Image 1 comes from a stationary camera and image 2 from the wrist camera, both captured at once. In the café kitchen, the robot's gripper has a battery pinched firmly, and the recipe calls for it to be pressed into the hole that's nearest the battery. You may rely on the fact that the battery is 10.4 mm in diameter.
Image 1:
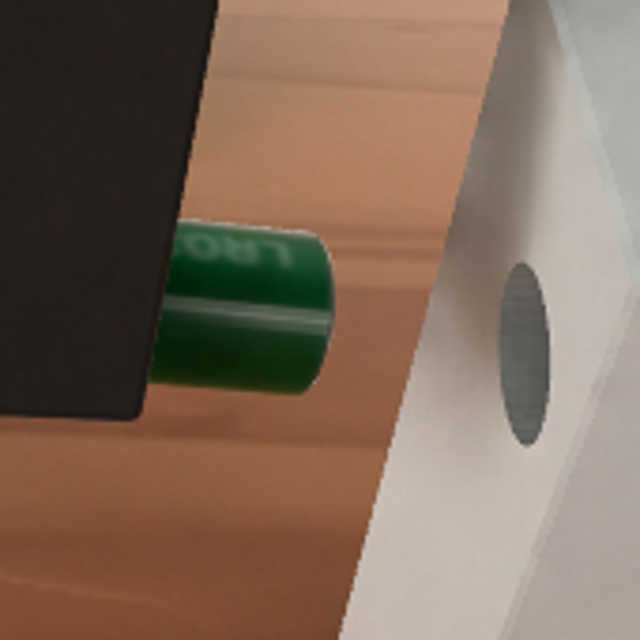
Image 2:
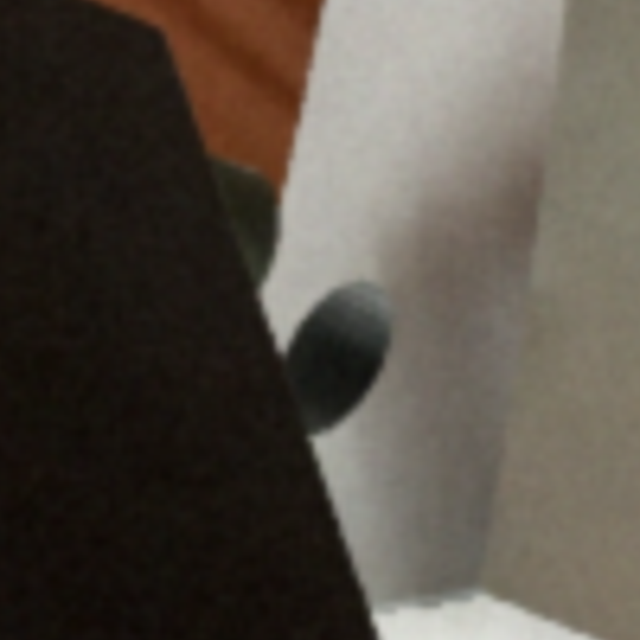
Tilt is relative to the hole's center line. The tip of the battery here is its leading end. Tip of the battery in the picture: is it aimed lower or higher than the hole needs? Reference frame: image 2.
higher
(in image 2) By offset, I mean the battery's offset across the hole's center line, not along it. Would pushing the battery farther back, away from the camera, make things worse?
No
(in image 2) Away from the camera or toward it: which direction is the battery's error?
Toward the camera.
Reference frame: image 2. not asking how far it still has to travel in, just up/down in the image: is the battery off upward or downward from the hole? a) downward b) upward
b
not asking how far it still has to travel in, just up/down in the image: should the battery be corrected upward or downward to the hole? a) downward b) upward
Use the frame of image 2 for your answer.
a
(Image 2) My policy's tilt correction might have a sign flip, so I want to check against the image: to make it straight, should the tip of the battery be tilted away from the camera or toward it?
The tip should be tilted toward the camera.
